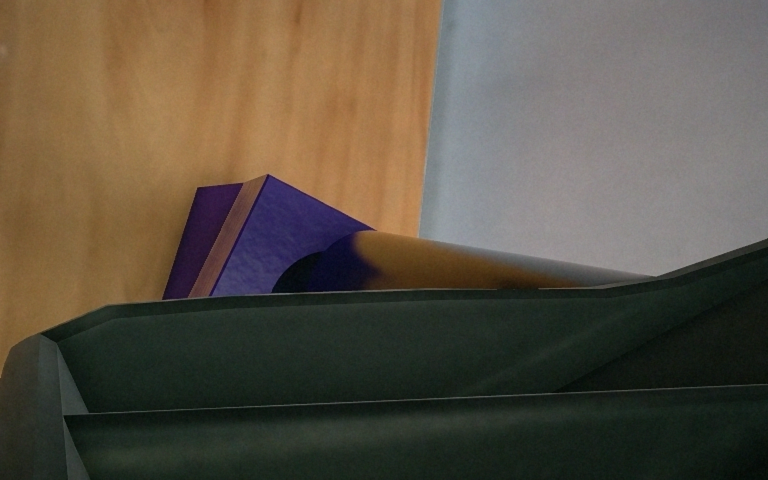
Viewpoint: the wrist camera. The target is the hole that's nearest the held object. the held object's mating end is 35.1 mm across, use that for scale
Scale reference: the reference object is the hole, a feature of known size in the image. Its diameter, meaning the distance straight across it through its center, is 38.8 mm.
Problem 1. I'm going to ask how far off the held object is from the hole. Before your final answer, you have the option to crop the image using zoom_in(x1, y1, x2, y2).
zoom_in(230, 140, 570, 480)
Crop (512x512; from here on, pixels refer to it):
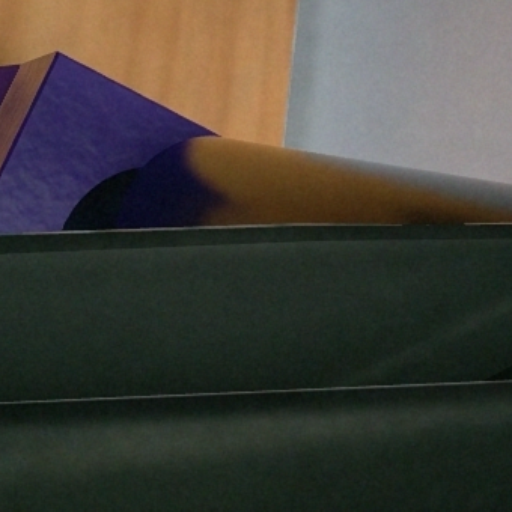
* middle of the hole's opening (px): (153, 266)
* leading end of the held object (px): (206, 228)
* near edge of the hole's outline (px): (56, 244)
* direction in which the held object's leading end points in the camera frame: [-0.33, -0.06, 0.94]
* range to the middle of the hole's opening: 23.0 cm
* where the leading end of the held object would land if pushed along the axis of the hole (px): (192, 226)
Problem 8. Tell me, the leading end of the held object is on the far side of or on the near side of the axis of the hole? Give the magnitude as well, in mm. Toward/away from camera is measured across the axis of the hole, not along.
far side, 5.9 mm
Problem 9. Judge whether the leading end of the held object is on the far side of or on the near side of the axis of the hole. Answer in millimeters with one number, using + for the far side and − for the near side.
5.9
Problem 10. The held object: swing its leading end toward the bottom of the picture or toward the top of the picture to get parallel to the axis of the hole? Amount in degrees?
down, 4°
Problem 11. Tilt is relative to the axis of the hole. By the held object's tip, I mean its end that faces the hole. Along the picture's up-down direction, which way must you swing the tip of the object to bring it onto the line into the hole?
Downward
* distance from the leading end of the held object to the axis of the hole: 11.1 mm
